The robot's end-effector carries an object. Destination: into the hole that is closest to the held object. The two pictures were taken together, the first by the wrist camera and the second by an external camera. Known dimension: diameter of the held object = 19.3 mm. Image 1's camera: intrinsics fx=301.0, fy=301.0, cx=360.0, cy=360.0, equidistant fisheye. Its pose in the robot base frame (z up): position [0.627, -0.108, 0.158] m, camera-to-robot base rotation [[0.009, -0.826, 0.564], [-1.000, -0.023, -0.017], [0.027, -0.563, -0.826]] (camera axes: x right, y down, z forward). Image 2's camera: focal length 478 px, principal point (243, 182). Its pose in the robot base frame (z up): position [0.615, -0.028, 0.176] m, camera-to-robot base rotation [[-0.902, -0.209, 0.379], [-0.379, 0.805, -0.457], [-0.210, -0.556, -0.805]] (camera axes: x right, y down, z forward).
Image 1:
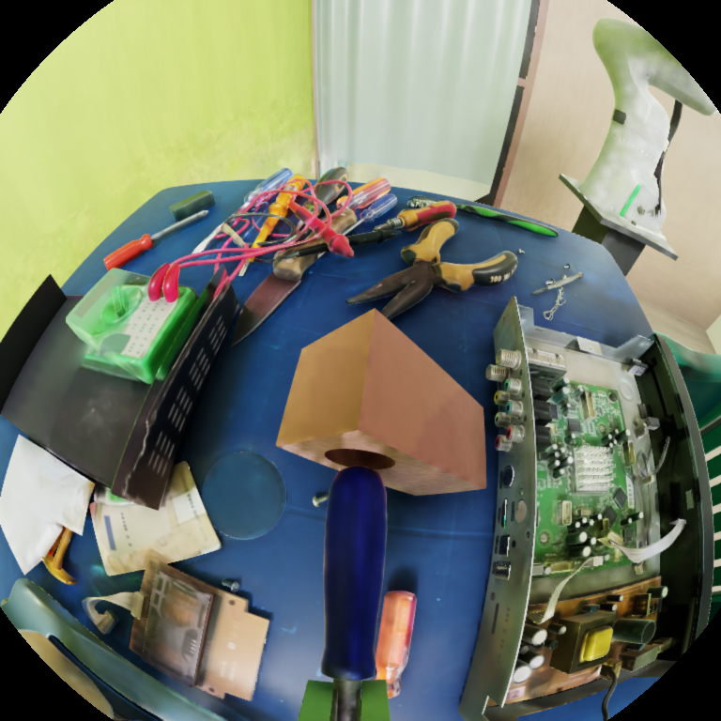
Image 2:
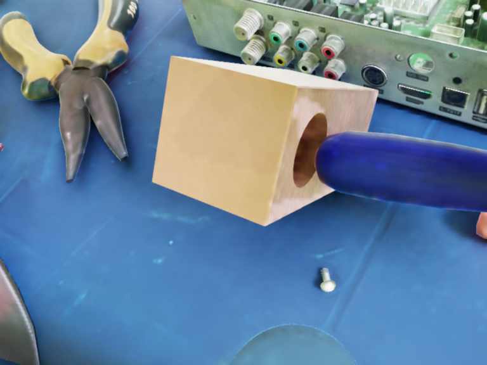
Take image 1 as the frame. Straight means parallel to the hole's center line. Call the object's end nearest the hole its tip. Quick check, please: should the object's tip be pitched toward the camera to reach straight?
Yes
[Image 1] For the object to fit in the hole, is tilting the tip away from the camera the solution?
No
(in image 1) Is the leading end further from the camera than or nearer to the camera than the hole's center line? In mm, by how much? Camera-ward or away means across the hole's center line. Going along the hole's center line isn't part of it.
further, 3 mm
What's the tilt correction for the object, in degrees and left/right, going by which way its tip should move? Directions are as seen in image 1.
4.5° right
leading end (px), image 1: (359, 469)
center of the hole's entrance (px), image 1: (359, 460)
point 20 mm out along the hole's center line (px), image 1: (351, 518)
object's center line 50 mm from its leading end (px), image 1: (351, 617)
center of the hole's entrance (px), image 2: (310, 150)
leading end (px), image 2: (319, 158)
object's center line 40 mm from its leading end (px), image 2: (457, 177)
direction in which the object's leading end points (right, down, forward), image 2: [-0.85, -0.16, 0.51]
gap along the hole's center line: 2 mm
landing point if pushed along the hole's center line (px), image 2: (311, 155)
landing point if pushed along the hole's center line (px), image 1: (359, 462)
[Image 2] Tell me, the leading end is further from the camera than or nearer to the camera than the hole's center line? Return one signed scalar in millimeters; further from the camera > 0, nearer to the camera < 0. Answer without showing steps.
2
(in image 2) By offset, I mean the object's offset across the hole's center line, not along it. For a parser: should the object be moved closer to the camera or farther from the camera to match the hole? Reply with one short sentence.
It should be moved closer to the camera.
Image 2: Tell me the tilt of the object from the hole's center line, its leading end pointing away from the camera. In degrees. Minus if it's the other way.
4.4
